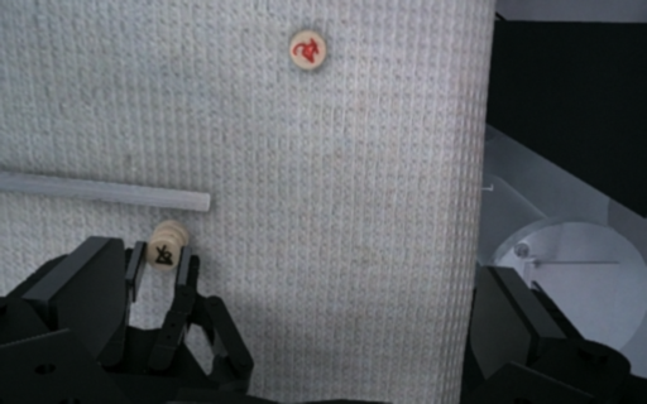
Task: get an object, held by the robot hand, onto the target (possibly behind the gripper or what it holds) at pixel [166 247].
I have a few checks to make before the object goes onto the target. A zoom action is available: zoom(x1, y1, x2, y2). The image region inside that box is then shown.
zoom(100, 190, 230, 320)
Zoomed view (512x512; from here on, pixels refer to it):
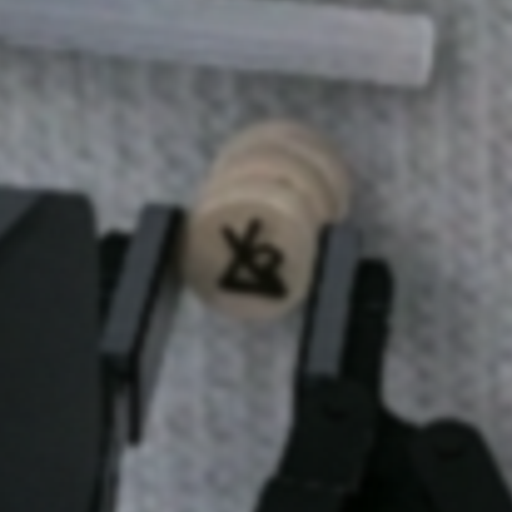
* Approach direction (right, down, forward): [-0.02, -0.29, 0.96]
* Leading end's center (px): (257, 236)
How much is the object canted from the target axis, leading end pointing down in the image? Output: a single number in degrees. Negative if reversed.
-1
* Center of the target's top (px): (260, 230)
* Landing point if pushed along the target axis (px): (260, 231)
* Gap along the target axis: 2.3 mm
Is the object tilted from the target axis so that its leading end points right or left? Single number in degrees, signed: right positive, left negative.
-5
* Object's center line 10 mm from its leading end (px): (248, 258)
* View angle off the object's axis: 24°
